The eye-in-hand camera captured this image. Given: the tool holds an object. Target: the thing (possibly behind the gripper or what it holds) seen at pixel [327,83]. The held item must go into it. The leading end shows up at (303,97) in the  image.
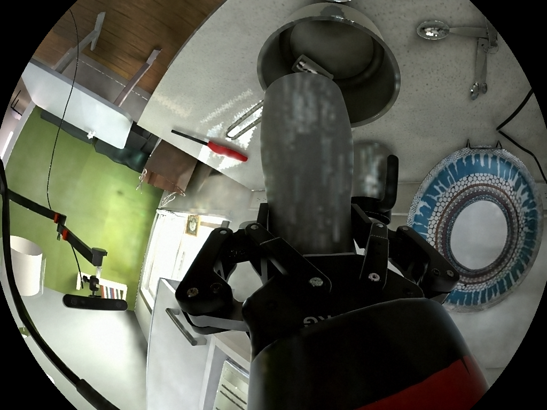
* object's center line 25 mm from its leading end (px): (304,116)
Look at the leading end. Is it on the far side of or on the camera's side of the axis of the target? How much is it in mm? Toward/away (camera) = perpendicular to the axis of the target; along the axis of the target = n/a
3.8 mm to the camera's side
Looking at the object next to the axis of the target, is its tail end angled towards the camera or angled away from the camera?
away
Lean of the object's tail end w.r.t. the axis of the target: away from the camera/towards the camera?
away
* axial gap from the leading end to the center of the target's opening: 40.3 mm
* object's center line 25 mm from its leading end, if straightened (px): (299,114)
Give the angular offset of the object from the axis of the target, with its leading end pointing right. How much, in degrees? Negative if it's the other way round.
-13.2
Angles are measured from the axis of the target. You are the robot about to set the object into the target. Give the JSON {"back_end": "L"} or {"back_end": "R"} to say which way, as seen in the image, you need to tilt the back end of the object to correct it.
{"back_end": "L"}
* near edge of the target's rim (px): (341,21)
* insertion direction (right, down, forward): [0.24, -0.94, 0.26]
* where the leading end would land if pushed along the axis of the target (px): (308,76)
